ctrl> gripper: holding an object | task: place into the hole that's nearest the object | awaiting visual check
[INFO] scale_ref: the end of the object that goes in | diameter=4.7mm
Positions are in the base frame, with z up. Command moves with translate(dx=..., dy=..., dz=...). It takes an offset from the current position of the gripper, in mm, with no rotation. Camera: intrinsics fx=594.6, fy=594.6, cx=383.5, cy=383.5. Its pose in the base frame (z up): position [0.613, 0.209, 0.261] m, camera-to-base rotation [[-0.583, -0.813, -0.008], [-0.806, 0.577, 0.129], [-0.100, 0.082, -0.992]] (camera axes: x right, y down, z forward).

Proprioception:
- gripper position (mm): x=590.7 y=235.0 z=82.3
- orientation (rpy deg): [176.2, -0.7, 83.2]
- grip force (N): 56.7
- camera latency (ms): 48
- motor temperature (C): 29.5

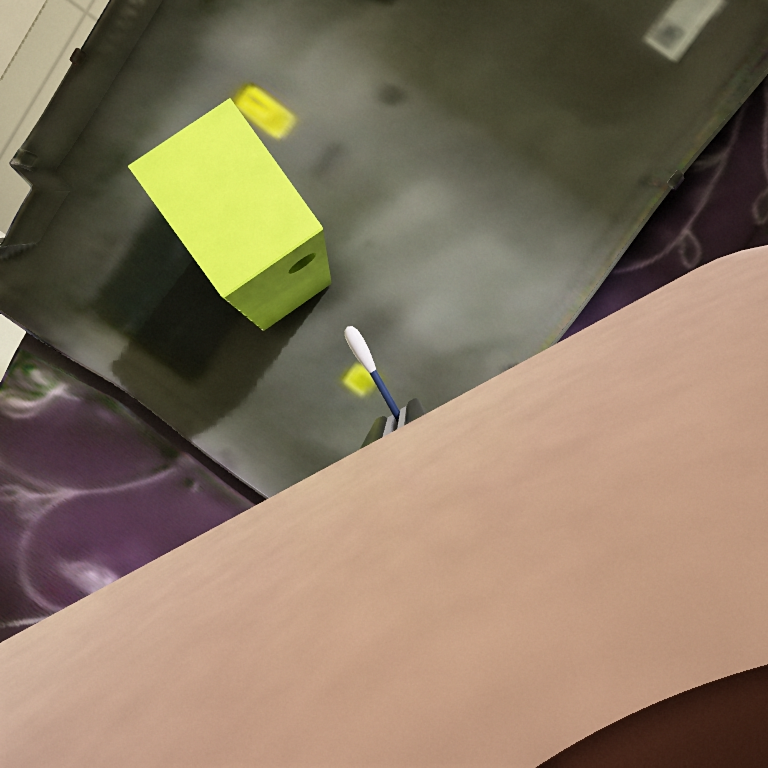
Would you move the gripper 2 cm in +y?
translate(dx=0.0, dy=20.0, dz=0.0)
